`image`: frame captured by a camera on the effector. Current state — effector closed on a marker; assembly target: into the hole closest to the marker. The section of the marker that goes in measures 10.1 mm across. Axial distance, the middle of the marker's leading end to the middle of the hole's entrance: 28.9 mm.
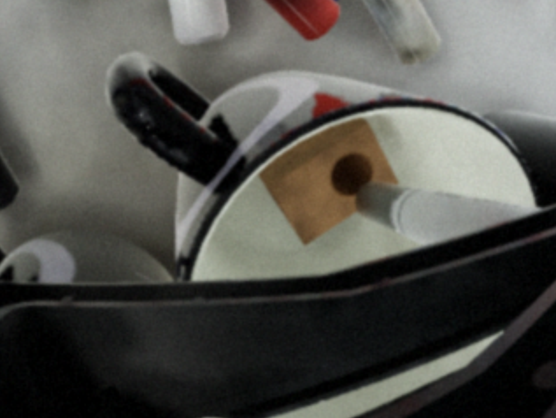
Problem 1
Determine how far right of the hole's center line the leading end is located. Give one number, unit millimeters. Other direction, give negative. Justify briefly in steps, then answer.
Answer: Leading end at (373, 200), hole at (352, 174)
Gap along the axis ≈ 28.9 mm
Pushed straight in, it lands at (334, 164)
Its miss has a component of 18.0 px left
Scale that way ≈ 3.13 px/mm
Offset = 18.0 / 3.13 = 5.8 mm
=> -5.8

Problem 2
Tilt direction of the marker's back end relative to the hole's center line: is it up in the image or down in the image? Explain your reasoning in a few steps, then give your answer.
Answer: Leading end at (373, 200)
50 mm back along its center line: (463, 227)
If it were straight, that would be at (483, 299)
The difference has a component of 72.0 px up in the image
At about 4.8 px/mm, that's 72.0 / 4.8 = 15.0 mm
Its back end leans asin(15.0 / 50) = 17° that way, so its leading end points down in the image
=> Up

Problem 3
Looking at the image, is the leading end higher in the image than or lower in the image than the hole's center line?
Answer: Higher

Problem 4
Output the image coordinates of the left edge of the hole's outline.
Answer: (331, 177)

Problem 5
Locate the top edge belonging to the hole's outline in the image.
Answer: (352, 153)

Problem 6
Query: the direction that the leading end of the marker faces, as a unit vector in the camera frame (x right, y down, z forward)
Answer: [-0.29, 0.07, 0.96]

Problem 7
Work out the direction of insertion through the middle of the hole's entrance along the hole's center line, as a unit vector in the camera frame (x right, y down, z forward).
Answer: [-0.38, -0.22, 0.90]

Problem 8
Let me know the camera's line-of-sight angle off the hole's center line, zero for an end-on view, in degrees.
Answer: 30 degrees

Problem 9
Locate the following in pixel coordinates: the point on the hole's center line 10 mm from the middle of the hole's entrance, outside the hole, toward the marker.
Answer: (365, 186)

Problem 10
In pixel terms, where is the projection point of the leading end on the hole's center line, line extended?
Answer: (393, 211)
